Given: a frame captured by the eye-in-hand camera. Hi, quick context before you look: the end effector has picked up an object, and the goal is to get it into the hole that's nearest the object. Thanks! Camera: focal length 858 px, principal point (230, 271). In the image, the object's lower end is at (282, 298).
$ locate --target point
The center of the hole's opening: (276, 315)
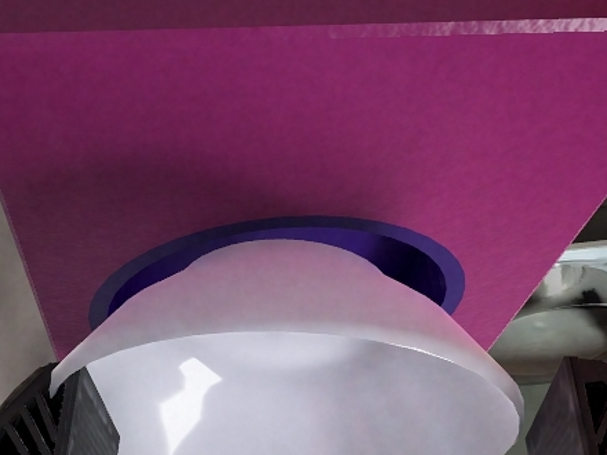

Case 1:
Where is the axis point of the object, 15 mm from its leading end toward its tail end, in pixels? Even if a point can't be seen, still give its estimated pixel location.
(280, 381)
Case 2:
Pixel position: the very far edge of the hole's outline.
(284, 375)
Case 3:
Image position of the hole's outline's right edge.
(445, 296)
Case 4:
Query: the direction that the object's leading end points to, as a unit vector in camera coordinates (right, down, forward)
[0.05, -0.85, 0.52]
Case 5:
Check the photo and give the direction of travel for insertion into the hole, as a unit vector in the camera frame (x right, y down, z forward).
[-0.07, -0.88, 0.47]
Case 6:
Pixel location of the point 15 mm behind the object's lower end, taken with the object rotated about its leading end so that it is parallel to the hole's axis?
(292, 383)
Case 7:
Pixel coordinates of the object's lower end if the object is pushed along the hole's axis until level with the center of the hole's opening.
(279, 266)
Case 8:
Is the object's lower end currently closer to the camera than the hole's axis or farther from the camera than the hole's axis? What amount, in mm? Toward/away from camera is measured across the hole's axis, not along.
19.0 mm closer
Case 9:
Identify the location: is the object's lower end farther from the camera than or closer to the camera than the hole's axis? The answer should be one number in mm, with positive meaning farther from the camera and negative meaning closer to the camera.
-19.0
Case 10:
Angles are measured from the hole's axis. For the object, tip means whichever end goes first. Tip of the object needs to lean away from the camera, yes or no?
No
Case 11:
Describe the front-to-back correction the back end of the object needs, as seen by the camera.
Leaning away from the camera
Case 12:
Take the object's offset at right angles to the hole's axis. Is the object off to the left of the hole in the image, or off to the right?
It's off to the right.
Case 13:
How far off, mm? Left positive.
-1.4 mm
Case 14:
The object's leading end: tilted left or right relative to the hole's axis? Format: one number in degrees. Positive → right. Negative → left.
7
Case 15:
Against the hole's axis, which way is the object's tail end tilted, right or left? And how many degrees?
7 deg left
